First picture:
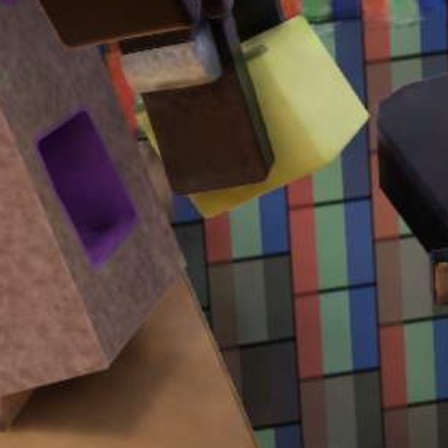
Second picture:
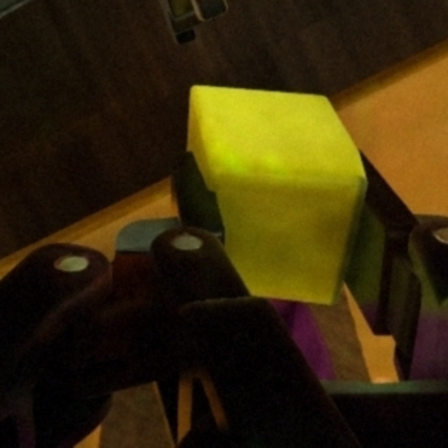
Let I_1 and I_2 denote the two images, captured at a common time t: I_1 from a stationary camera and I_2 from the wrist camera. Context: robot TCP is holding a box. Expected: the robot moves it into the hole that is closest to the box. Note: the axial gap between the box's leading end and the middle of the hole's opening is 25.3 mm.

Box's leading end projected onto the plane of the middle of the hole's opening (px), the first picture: (85, 174)
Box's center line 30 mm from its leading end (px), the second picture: (270, 145)
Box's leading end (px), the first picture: (186, 143)
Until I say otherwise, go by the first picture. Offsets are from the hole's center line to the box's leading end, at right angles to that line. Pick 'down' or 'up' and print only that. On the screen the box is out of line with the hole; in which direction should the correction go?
down
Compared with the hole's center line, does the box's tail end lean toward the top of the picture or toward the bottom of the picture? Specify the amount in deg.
Up, 7°
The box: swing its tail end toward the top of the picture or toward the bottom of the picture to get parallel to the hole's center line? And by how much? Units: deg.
Down, 7°
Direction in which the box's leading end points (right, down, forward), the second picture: [0.01, 0.82, 0.58]
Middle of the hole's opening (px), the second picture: (248, 330)
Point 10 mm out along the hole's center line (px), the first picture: (127, 169)
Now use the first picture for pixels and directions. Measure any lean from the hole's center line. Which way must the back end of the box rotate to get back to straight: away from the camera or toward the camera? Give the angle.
Away from the camera, 3°
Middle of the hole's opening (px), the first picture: (88, 181)
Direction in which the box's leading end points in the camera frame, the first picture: [-0.79, 0.39, 0.48]
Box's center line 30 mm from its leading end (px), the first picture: (302, 89)
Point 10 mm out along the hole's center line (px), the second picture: (251, 298)
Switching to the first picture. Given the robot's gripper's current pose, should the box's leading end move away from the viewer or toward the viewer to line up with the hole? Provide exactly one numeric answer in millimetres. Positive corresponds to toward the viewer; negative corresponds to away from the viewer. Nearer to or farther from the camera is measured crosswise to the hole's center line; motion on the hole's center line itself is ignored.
-0.2
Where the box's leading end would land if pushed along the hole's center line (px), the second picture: (248, 336)
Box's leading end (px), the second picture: (254, 251)
